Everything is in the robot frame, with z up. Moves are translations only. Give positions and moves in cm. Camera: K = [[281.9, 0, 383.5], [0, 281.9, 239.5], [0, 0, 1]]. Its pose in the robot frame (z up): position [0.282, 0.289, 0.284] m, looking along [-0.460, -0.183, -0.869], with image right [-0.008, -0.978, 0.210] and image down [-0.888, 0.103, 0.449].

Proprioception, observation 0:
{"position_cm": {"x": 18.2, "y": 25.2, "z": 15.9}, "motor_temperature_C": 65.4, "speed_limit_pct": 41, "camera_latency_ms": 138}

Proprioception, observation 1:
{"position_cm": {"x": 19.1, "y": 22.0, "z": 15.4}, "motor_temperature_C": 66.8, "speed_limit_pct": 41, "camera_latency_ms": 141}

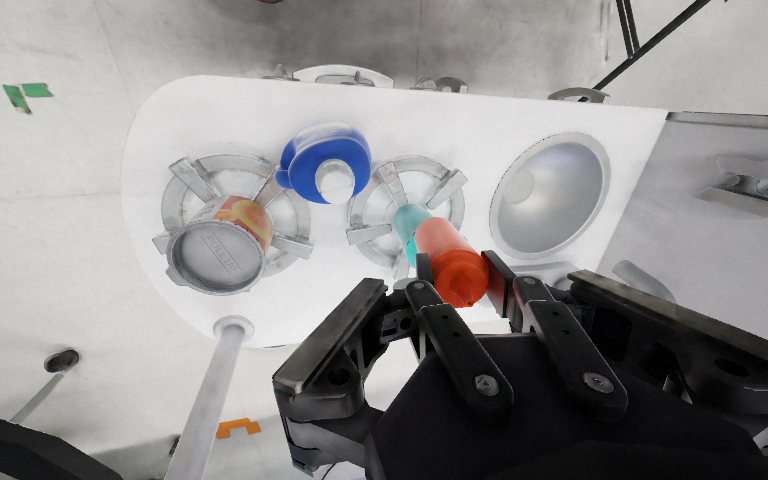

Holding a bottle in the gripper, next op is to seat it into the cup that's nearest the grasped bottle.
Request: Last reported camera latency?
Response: 141 ms
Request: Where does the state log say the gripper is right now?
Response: {"x": 19.1, "y": 22.0, "z": 15.4}
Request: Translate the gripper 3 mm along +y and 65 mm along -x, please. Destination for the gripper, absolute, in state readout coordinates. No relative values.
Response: {"x": 12.6, "y": 22.3, "z": 15.4}
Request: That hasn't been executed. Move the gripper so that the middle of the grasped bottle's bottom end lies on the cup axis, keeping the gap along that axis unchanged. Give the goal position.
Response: {"x": 17.6, "y": 21.9, "z": 15.4}
